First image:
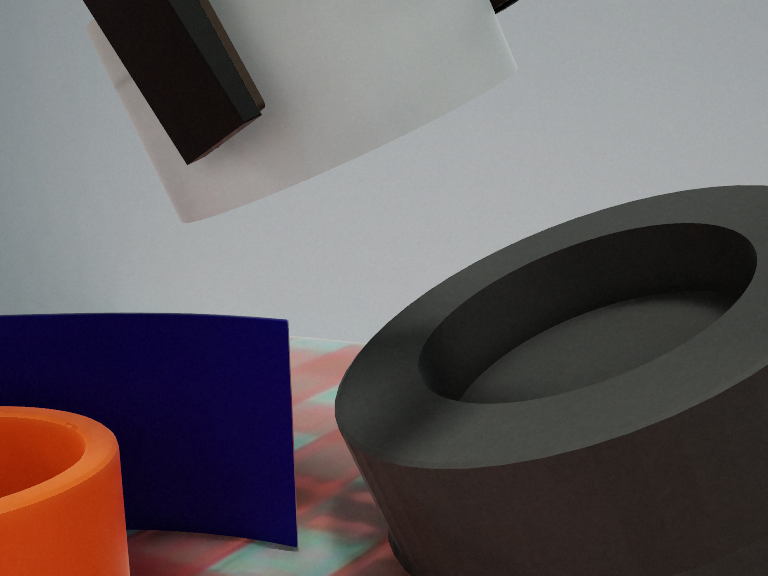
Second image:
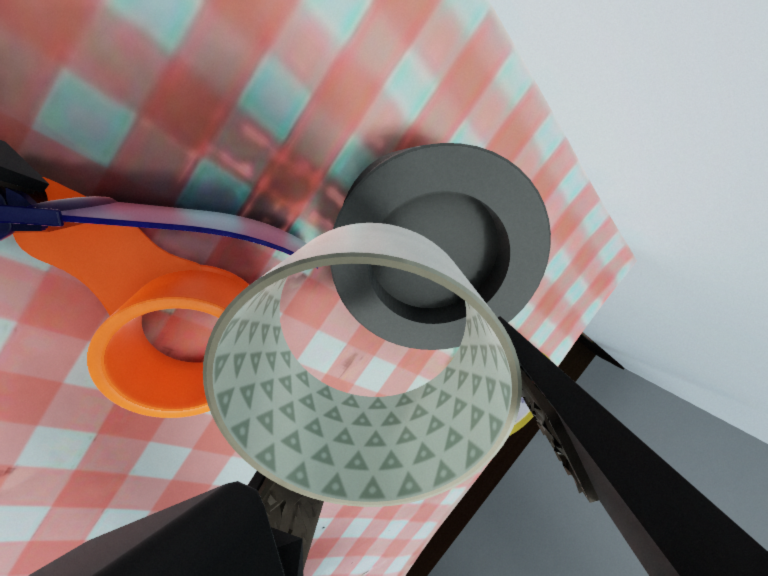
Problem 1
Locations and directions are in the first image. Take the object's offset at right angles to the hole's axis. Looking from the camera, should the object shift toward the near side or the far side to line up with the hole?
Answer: Far side
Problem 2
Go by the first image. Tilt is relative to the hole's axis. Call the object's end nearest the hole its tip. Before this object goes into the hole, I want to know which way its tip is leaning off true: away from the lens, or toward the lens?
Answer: Toward the lens
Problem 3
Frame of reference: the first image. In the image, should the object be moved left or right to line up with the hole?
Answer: Right
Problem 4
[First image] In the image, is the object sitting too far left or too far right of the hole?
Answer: Left
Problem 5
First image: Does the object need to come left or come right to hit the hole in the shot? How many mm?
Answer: Right, 34.5 mm
